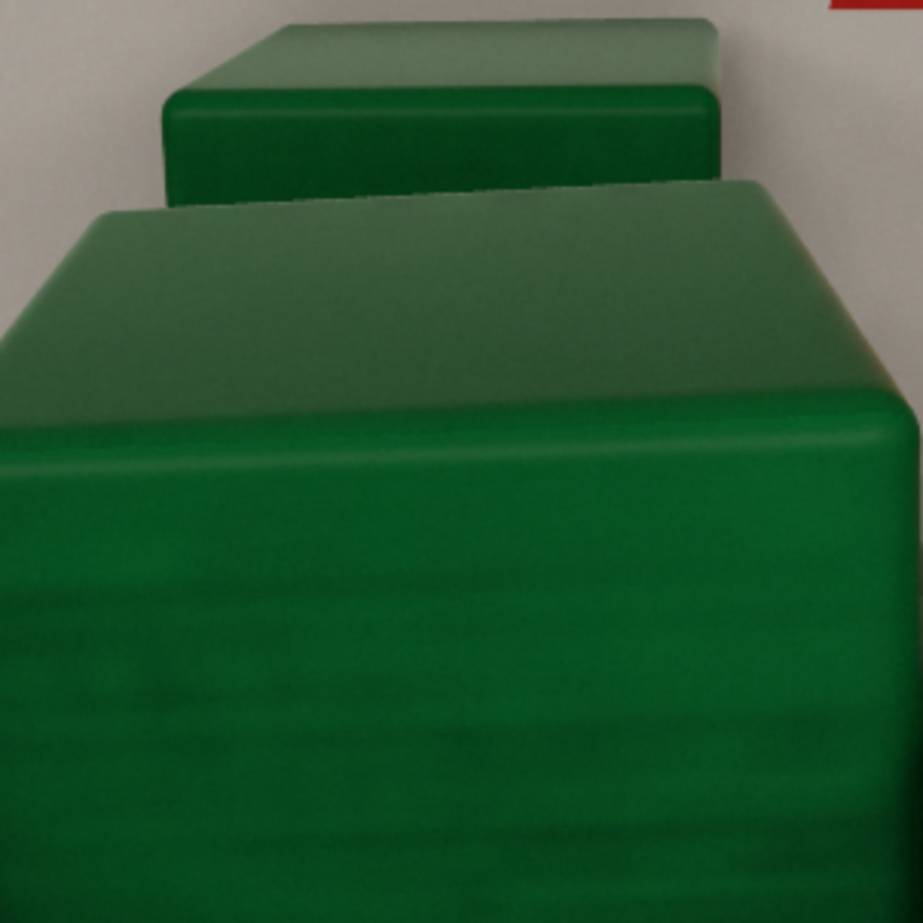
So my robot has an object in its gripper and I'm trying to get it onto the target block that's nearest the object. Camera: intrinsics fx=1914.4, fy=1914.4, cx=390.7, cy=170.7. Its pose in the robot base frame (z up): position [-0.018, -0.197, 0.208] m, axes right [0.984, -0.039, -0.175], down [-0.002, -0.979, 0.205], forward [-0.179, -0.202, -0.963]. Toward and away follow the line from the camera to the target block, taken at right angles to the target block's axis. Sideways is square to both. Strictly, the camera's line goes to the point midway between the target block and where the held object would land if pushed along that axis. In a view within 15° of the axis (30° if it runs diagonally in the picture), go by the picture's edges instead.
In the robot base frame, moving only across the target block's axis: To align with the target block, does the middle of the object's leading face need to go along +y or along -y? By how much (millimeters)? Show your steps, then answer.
Move right ≈ -5.2 mm, along [0.91, -0.42, 0.00]
Move to the far side ≈ -0.5 mm, along [-0.42, -0.91, 0.00]
y: -5.2 × -0.42 + -0.5 × -0.91 = 2.6 mm
Answer: 2.6 mm +y
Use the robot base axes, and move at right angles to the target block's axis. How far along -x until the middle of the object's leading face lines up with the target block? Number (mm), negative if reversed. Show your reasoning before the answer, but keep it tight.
Move right ≈ -5.2 mm, along [0.91, -0.42, 0.00]
Move to the far side ≈ -0.5 mm, along [-0.42, -0.91, 0.00]
x: -5.2 × 0.91 + -0.5 × -0.42 = -4.5 mm
Answer: 4.5
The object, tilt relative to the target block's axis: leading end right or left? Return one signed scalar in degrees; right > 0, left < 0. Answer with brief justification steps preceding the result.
Leading end at [445, 507]
30 mm back along its center line: [439, 697]
If it were straight, that would be at [371, 692]
The difference has a component of 63.6 px right
At about 16.65 px/mm, that's 63.6 / 16.65 = 3.8 mm
Its back end leans asin(3.8 / 30) = 7° that way, so its leading end points left
Answer: -7
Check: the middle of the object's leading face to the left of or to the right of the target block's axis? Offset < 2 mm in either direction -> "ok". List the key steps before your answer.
Leading end at [445, 507], target block at [437, 368]
Gap along the axis ≈ 26.0 mm
Pushed straight on, it lands at [488, 397]
Its miss has a component of 58.6 px right
Scale that way ≈ 11.3 px/mm
Offset = 58.6 / 11.3 = 5.2 mm
Answer: right
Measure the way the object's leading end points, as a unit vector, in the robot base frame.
[-0.14, 0.01, -0.99]
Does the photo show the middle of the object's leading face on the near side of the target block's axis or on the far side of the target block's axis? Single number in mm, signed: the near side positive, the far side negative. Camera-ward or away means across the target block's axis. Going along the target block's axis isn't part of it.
-0.5
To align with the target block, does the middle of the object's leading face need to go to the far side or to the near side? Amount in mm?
0.5 mm to the near side
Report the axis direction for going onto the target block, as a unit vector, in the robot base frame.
[0.00, 0.00, -1.00]
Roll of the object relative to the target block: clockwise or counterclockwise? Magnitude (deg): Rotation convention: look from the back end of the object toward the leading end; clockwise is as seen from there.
1° counterclockwise
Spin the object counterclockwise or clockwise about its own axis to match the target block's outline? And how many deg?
1° clockwise
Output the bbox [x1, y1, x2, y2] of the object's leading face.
[90, 172, 781, 813]
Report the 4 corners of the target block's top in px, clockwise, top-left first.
[155, 99], [714, 94], [717, 636], [188, 614]
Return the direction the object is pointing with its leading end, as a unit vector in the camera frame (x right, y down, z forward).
[0.04, -0.21, 0.98]
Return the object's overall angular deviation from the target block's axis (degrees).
8
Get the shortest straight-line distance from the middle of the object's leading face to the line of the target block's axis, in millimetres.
5.2
